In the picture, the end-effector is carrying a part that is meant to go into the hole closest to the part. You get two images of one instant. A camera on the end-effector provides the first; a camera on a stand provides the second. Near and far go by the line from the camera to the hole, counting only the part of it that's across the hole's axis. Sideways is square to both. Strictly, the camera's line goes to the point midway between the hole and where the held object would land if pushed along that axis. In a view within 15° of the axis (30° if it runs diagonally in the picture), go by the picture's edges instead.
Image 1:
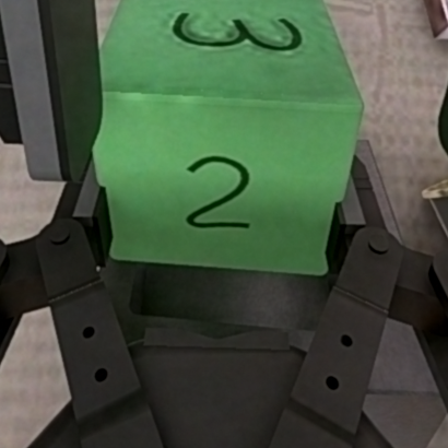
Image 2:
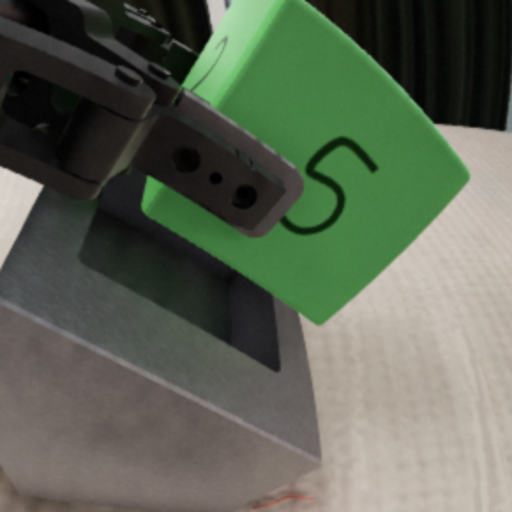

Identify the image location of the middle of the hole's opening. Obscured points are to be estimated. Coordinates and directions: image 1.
[238, 228]

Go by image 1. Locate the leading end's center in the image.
[217, 186]

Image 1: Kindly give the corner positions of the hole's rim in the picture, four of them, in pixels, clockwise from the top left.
[156, 155], [319, 159], [356, 333], [125, 324]

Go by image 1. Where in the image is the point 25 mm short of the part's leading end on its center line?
[219, 136]

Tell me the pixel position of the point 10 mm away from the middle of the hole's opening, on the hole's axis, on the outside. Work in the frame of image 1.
[239, 211]

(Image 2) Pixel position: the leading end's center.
[234, 215]

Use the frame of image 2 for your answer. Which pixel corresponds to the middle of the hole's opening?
[195, 250]

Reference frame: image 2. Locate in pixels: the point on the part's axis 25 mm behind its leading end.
[277, 162]

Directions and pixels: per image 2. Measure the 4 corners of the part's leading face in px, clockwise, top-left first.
[147, 123], [288, 216], [326, 335], [139, 214]

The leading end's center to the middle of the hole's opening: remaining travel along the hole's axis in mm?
15.7 mm

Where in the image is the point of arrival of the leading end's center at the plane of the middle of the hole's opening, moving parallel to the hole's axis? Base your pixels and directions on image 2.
[209, 245]

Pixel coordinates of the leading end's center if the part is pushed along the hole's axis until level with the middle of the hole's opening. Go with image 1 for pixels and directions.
[217, 213]

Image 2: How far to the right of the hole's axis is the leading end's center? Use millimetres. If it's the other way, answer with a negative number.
2.8

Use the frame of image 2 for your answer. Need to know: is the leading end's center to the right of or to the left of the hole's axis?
right

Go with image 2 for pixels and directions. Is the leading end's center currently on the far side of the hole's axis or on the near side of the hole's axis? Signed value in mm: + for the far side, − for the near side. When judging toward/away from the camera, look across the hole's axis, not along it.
10.3

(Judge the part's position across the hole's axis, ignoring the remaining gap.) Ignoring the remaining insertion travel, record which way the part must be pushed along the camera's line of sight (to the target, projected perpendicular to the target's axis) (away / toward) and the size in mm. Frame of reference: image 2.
Toward, 10.3 mm
